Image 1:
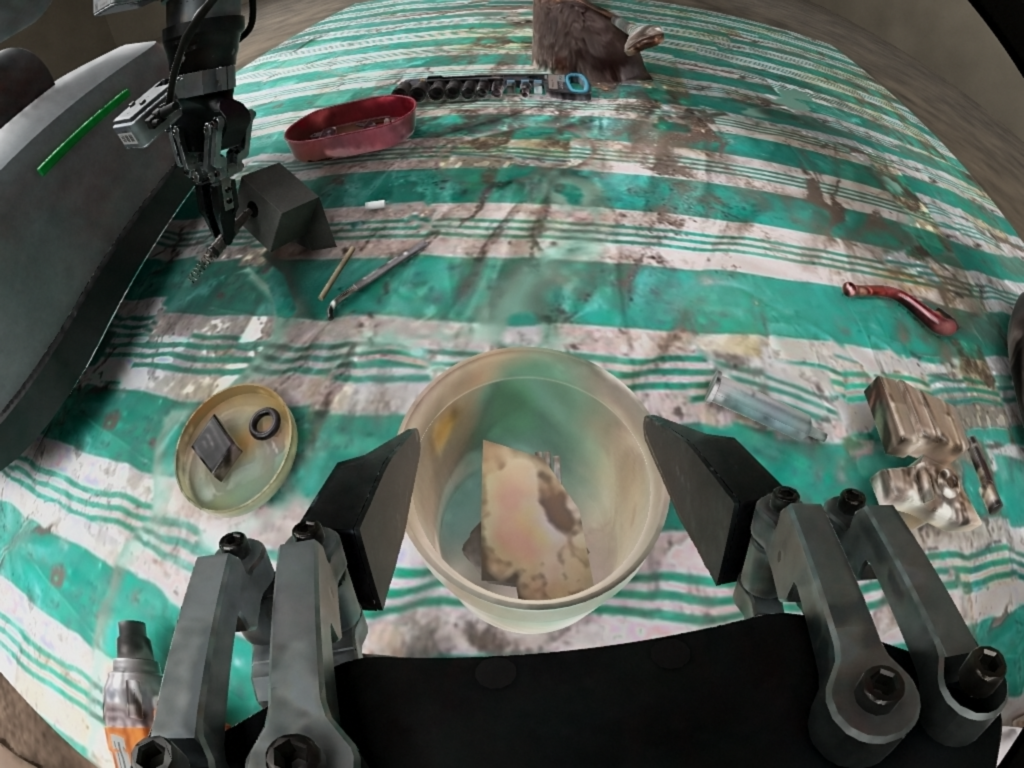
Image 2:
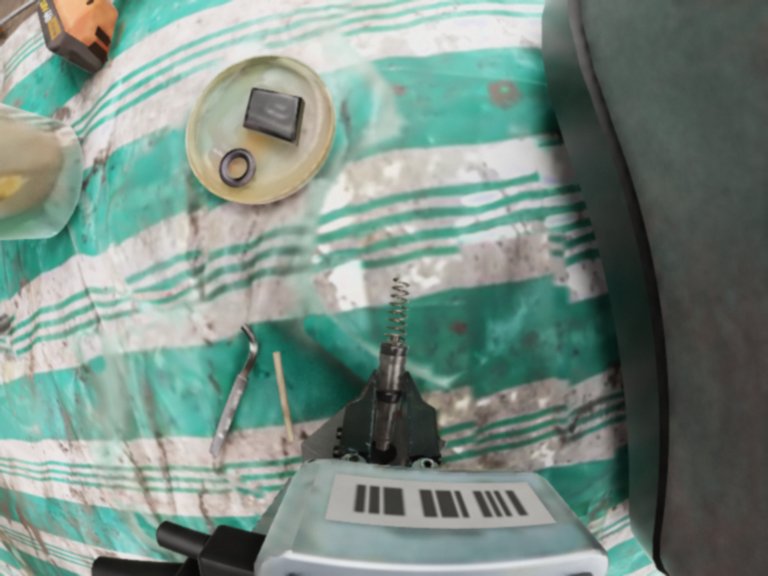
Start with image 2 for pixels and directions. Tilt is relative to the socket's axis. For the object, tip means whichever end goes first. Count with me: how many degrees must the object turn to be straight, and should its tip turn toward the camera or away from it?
23 degrees, away from the camera.
